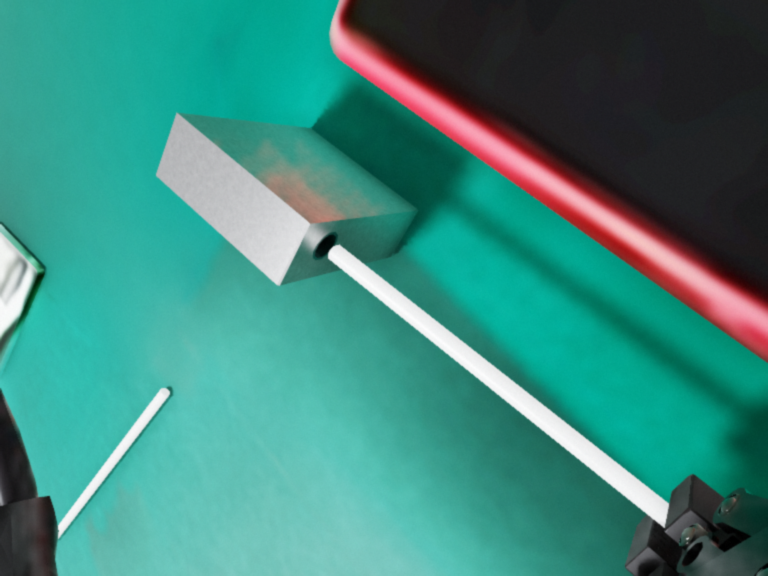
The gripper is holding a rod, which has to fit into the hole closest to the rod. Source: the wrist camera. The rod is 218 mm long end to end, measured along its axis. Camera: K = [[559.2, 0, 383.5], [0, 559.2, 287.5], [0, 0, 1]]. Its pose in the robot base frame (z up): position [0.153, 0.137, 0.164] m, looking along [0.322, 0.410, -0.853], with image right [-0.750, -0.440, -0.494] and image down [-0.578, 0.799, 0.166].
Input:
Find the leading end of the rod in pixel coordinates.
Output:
[332, 250]
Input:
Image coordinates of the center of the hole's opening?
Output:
[325, 246]
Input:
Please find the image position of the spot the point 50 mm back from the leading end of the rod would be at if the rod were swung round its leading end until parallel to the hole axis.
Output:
[481, 375]
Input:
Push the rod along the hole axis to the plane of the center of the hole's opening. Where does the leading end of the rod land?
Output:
[329, 247]
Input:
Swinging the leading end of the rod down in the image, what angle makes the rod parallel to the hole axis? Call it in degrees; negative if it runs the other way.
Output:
-1
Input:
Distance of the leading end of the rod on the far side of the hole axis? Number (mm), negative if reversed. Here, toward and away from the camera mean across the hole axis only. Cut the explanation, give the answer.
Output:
2
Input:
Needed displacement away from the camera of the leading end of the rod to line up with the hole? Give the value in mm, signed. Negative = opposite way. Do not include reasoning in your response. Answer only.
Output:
-2
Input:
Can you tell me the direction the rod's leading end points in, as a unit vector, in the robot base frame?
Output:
[1.00, -0.02, 0.02]
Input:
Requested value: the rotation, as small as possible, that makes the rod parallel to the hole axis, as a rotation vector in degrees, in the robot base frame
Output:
[0, 1, -1]
